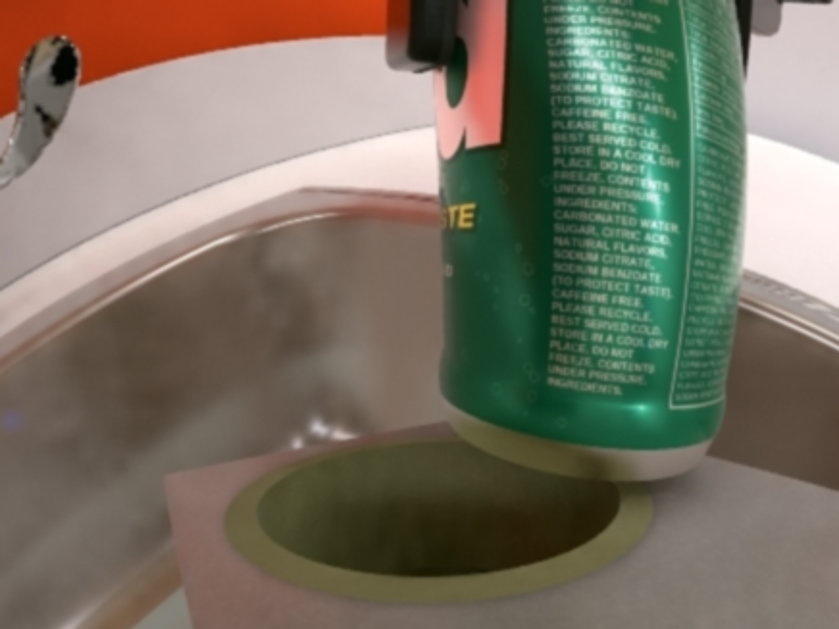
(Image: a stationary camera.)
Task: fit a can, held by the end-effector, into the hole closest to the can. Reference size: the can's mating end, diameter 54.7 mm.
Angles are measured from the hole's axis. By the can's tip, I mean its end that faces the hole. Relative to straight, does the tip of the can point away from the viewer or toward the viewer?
away
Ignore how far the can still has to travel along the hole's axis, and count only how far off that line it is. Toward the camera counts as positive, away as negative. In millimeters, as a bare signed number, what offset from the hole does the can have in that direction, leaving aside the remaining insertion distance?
-17
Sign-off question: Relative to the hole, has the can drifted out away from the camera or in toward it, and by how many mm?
Out away from the camera, 17 mm
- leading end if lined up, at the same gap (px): [435, 444]
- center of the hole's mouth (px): [437, 485]
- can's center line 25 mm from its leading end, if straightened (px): [575, 290]
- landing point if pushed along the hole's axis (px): [576, 457]
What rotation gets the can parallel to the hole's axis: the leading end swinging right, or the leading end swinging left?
right
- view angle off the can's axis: 71°
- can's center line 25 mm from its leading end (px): [590, 291]
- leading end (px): [577, 421]
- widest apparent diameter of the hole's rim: 363 px
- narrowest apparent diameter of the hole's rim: 135 px
